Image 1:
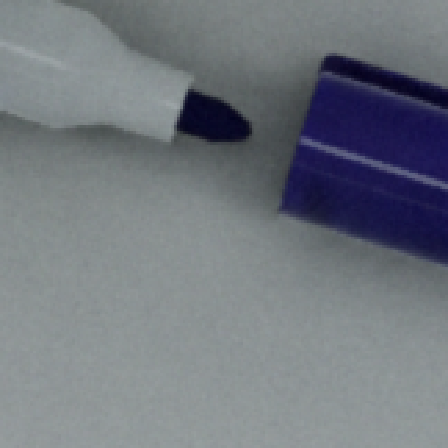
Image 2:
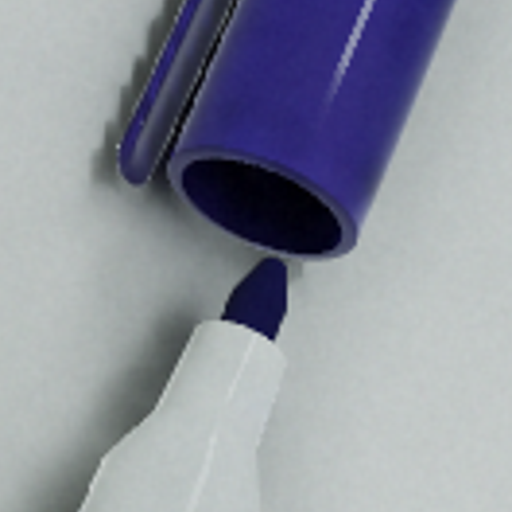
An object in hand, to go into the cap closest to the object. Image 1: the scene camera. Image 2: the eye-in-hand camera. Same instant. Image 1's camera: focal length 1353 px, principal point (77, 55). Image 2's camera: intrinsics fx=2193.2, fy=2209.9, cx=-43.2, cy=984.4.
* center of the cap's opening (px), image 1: (299, 142)
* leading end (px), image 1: (251, 133)
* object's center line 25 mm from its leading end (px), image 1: (22, 53)
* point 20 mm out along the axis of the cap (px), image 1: (119, 85)
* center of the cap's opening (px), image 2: (261, 207)
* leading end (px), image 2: (276, 259)
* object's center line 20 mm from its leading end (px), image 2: (177, 499)
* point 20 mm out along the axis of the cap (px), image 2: (158, 447)
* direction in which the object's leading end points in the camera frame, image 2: [0.38, -0.92, 0.13]
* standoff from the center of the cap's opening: 4.7 mm
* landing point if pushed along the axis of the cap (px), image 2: (301, 201)
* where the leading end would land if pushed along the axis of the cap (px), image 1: (296, 147)
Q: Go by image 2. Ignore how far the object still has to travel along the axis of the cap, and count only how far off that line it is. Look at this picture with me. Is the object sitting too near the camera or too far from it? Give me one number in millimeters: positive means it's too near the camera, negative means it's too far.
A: +3.8 mm
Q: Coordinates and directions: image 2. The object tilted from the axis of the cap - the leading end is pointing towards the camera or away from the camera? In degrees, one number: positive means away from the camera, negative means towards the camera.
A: 5
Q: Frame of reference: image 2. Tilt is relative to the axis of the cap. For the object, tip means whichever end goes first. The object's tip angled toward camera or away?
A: away
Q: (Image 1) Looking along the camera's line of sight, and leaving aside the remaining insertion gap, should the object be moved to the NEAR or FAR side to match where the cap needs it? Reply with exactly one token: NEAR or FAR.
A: FAR
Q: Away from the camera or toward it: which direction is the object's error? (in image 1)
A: Toward the camera.
